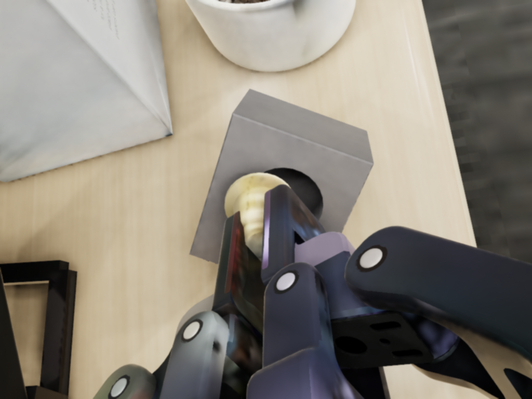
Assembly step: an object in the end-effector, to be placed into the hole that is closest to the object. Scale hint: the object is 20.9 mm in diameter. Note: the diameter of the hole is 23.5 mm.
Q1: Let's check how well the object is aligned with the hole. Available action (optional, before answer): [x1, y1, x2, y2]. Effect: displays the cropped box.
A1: [140, 100, 370, 330]
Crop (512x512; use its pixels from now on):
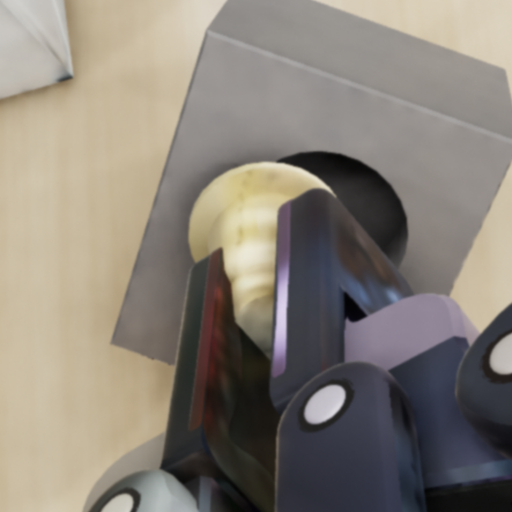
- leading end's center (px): (267, 231)
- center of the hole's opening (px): (320, 232)
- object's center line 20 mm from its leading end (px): (267, 320)
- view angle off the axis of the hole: 26 degrees
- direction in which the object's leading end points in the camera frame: [-0.01, -0.51, 0.86]
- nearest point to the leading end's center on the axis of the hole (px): (318, 243)
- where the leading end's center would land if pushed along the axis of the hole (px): (271, 221)
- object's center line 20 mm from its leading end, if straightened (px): (244, 305)
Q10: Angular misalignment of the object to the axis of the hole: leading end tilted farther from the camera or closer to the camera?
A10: closer
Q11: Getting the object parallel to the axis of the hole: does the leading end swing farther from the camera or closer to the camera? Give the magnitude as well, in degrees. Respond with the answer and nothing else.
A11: farther, 4 degrees
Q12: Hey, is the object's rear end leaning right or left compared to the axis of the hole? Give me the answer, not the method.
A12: right
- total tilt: 10 degrees
